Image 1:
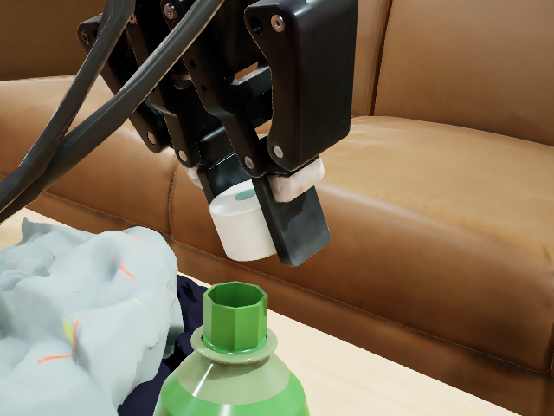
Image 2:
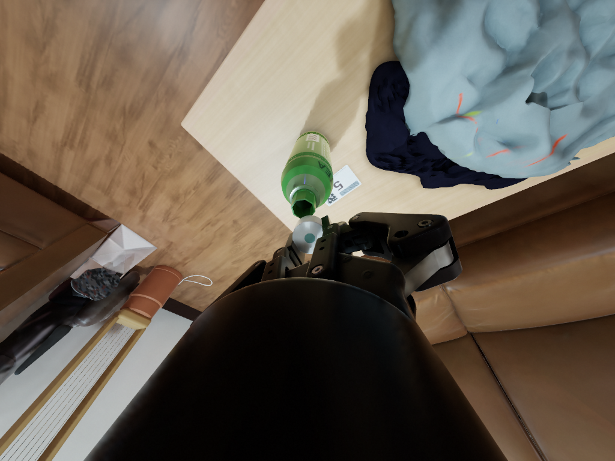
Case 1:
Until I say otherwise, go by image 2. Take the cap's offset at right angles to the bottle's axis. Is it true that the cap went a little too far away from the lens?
Yes

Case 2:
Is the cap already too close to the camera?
No

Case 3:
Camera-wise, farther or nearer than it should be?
Farther

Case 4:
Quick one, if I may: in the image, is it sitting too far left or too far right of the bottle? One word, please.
right

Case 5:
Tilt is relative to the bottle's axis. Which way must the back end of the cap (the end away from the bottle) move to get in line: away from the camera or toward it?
Away from the camera
